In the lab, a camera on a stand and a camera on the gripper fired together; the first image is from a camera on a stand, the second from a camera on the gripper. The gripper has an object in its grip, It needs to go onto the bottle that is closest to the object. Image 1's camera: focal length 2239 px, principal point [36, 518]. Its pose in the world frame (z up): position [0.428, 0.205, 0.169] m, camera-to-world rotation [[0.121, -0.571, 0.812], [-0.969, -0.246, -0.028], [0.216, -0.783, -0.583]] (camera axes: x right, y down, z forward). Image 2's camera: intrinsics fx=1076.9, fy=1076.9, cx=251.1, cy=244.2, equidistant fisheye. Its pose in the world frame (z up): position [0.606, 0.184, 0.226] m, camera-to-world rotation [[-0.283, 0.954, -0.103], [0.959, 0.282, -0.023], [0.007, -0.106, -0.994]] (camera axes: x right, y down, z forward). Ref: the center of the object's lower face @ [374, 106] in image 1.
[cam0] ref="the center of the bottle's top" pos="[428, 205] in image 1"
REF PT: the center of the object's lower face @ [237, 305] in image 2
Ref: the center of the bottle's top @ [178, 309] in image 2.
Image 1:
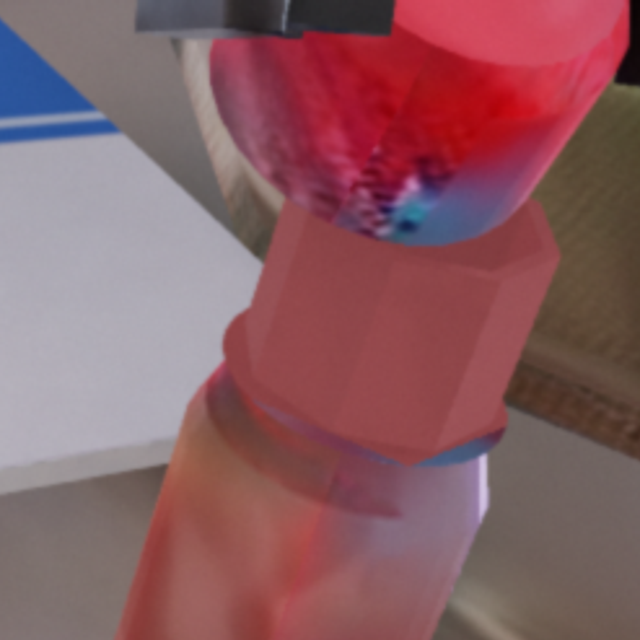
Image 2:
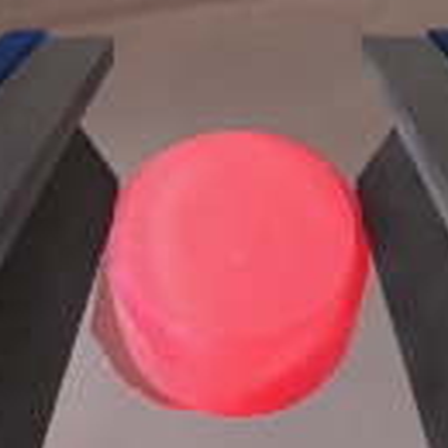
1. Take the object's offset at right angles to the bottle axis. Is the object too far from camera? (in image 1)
No
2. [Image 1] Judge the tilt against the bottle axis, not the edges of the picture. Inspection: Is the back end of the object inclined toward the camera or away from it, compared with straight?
The back end is inclined 20° toward the camera.
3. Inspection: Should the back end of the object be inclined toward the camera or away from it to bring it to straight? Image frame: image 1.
The back end should be inclined 20° away from the camera.
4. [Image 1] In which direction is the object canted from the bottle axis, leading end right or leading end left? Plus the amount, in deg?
9° left
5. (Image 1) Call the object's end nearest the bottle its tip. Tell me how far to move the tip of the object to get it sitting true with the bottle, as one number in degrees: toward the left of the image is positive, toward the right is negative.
-9°
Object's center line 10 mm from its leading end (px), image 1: [423, 23]
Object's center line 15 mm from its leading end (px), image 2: [237, 248]
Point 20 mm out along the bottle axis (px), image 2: [167, 301]
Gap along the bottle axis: 8.5 mm
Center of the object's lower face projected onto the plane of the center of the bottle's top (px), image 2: [237, 309]
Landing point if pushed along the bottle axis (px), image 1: [344, 195]
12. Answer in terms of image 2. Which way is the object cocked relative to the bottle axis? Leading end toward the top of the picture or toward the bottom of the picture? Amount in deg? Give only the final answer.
22° down
